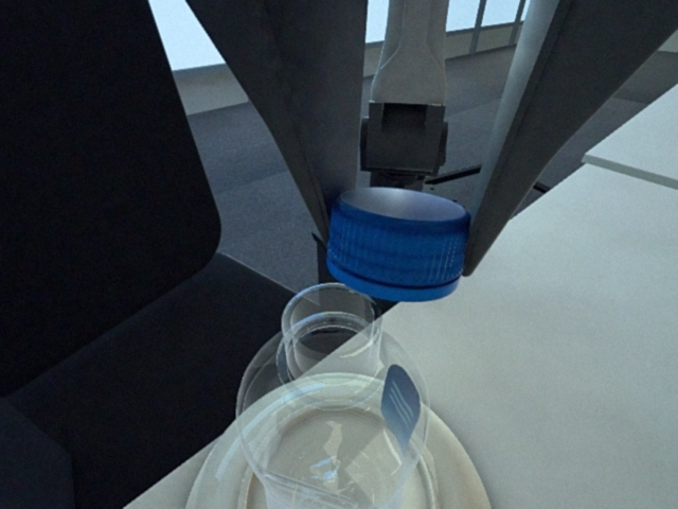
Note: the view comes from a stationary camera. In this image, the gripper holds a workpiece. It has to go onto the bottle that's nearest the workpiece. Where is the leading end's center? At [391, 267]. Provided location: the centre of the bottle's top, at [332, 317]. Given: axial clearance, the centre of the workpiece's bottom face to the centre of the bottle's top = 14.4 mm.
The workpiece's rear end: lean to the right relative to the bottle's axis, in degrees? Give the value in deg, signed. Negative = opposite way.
3.6
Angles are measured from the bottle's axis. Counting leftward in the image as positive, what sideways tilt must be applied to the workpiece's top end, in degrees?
3.6°
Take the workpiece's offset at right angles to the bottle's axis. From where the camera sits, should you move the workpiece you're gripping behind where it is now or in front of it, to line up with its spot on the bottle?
In front
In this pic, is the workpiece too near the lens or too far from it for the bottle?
Too far
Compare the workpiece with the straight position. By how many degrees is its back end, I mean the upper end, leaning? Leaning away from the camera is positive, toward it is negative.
+15.7°
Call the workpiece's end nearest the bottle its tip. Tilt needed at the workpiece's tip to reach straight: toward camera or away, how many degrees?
Away, 15.7°
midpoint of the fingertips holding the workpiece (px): [400, 258]
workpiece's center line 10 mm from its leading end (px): [398, 229]
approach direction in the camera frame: [0.00, 0.78, 0.63]
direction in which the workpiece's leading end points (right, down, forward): [-0.09, 0.91, 0.40]
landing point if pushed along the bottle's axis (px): [386, 307]
